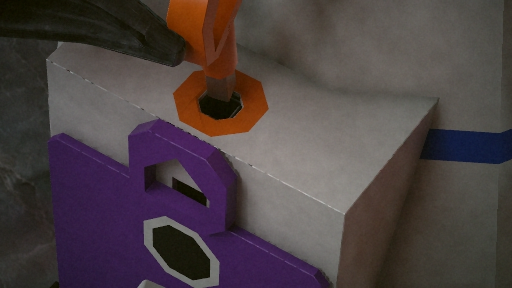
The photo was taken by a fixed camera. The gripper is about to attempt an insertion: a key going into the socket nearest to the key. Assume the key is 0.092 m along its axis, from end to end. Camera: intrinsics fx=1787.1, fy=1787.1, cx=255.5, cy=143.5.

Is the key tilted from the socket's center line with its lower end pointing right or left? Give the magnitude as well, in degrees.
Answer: right, 4°
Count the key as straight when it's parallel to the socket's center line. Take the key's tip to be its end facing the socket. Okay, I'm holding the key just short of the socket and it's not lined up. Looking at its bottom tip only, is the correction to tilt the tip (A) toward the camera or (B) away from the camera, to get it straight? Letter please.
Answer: A
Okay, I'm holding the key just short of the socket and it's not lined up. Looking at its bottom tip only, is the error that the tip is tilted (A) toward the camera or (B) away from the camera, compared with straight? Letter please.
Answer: B
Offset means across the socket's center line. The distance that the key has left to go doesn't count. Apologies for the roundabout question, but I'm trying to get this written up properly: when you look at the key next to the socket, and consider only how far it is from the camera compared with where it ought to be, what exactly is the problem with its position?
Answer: It's too far from the camera
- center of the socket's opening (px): (220, 101)
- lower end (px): (222, 93)
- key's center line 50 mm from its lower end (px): (214, 22)
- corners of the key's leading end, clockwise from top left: (216, 82), (234, 88), (228, 104), (210, 98)
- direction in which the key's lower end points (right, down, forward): [0.04, 0.44, 0.90]
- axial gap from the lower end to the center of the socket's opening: 0.002 m
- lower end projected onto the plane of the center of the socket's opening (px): (222, 98)
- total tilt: 16°
